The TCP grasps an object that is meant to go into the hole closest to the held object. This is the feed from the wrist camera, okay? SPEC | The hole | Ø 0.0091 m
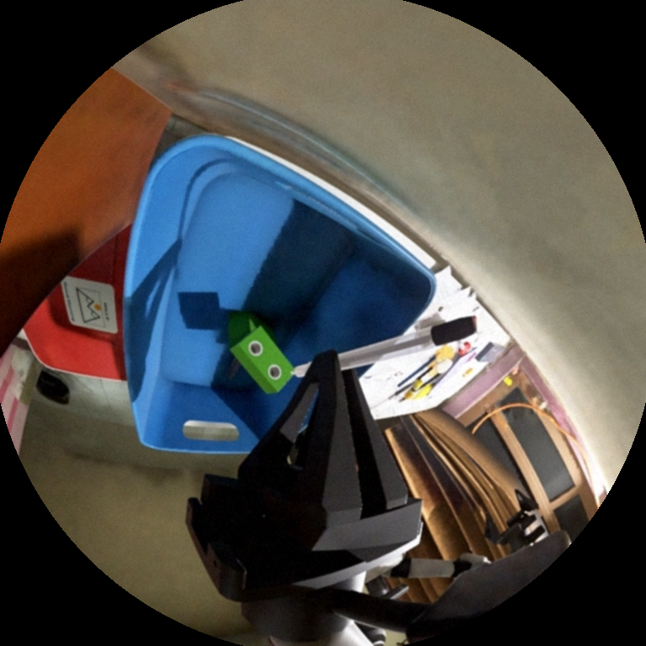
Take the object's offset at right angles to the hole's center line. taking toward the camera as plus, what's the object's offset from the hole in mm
+3.7 mm
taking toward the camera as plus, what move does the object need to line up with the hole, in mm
-3.7 mm
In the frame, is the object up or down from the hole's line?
It's down from the line in the frame.
